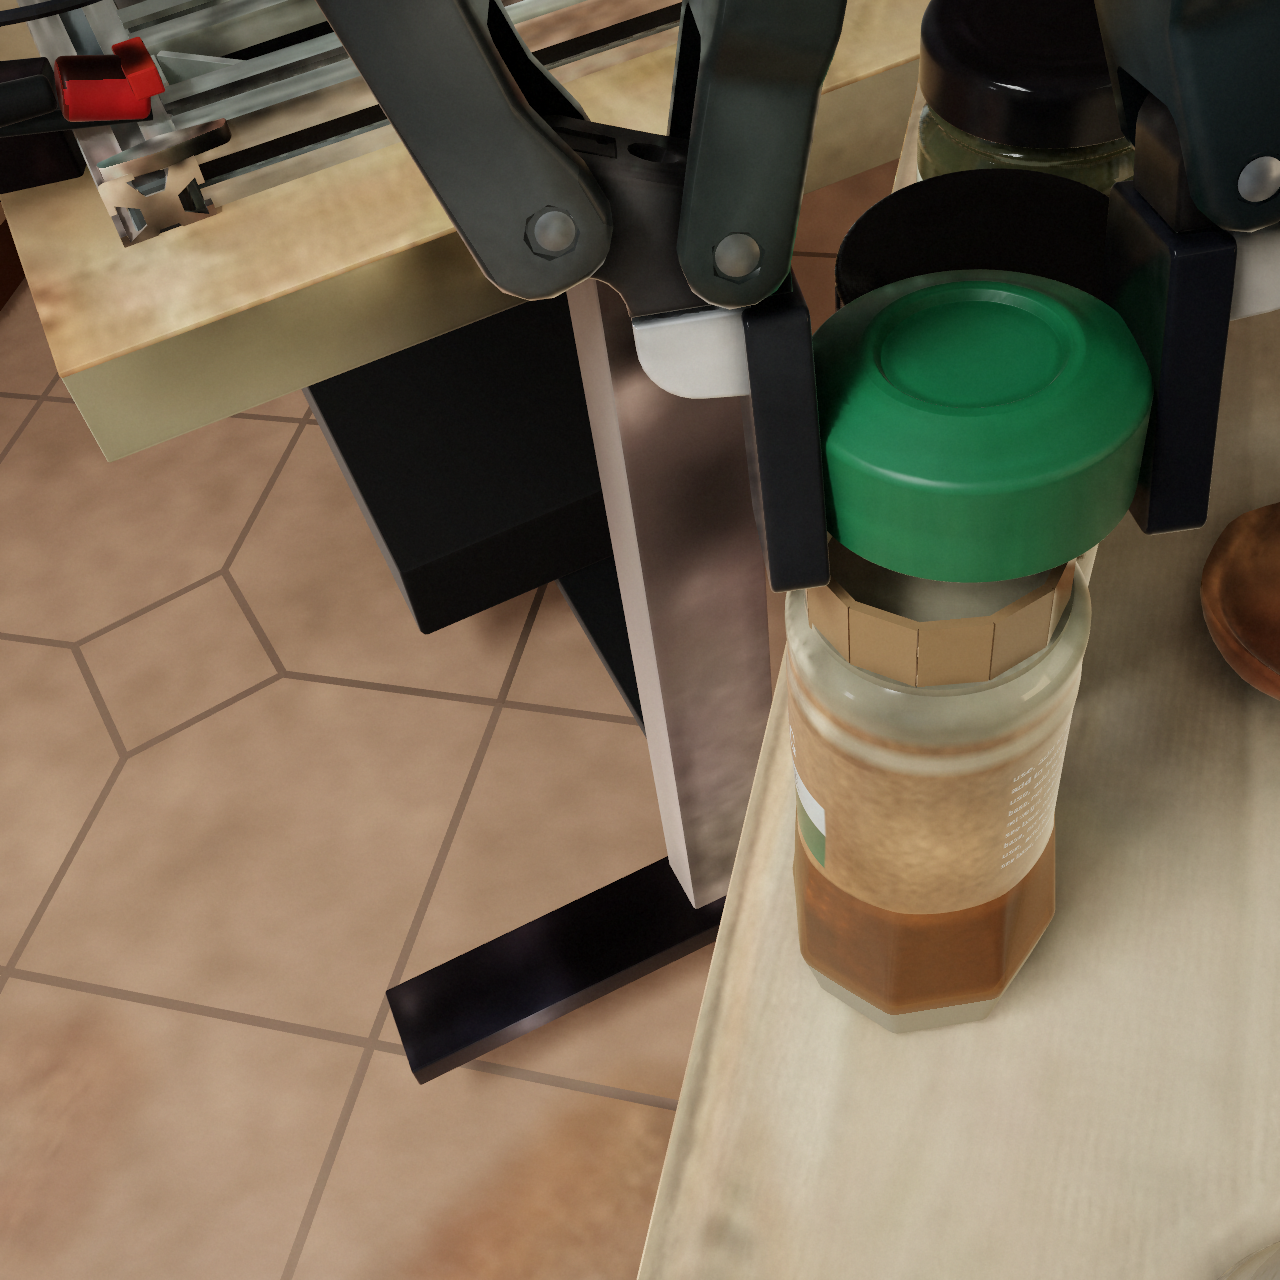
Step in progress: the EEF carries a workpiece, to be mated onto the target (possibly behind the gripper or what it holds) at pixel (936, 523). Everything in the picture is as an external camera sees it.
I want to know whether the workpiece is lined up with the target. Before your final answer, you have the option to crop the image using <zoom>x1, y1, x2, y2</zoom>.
<zoom>630, 270, 1210, 850</zoom>
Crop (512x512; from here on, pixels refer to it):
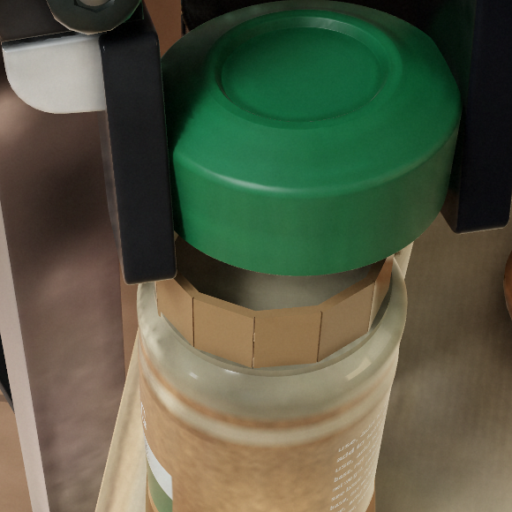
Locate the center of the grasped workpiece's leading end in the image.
[297, 174]
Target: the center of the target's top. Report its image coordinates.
[270, 223]
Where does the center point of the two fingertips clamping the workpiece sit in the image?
[298, 228]
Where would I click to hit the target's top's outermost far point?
[275, 139]
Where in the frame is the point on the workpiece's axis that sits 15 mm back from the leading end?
[300, 88]
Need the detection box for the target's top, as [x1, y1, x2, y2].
[150, 139, 394, 317]
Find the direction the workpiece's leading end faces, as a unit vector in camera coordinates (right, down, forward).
[0.13, 0.67, 0.73]
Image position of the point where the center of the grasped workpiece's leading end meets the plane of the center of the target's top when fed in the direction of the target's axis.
[294, 212]
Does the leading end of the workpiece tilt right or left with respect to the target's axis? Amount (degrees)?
right, 1 degree
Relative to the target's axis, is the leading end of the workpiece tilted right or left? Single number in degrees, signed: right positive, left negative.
1
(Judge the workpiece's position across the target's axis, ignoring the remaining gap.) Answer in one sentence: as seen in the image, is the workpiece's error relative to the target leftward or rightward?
Its error is rightward.
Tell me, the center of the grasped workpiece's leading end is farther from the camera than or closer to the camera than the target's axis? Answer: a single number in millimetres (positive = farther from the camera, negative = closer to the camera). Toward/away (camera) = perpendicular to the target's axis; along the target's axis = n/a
2
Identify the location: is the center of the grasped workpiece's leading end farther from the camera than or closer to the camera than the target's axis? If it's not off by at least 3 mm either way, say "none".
none
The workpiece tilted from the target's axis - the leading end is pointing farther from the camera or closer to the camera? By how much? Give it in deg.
closer, 4 degrees
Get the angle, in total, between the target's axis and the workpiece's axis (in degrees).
4 degrees
